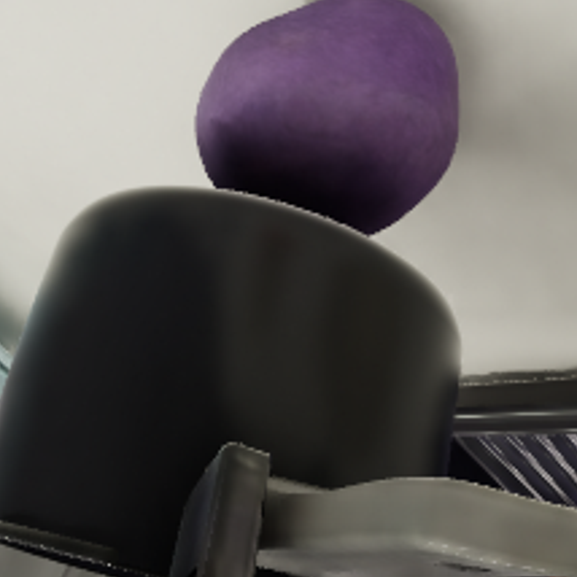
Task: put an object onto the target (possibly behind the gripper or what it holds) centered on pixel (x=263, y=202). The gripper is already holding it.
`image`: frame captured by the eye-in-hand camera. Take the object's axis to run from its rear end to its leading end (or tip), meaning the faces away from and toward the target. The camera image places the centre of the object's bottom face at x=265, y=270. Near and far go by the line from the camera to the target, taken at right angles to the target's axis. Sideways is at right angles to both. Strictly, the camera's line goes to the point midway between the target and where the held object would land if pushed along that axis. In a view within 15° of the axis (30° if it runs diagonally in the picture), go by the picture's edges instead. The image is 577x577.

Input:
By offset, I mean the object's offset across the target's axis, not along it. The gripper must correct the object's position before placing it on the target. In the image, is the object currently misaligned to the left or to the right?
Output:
To the right
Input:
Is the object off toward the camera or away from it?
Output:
away
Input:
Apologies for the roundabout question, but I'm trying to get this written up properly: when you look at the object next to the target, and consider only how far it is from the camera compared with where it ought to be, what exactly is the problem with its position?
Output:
It's too far from the camera
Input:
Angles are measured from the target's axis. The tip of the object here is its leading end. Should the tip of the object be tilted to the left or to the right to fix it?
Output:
The tip should be tilted to the right.
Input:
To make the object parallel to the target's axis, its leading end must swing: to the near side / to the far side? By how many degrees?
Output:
far side, 10°
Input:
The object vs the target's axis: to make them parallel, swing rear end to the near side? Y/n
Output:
yes
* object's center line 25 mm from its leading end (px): x=239, y=361
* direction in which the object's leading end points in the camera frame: [0.24, -0.94, 0.23]
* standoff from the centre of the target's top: 14.1 mm
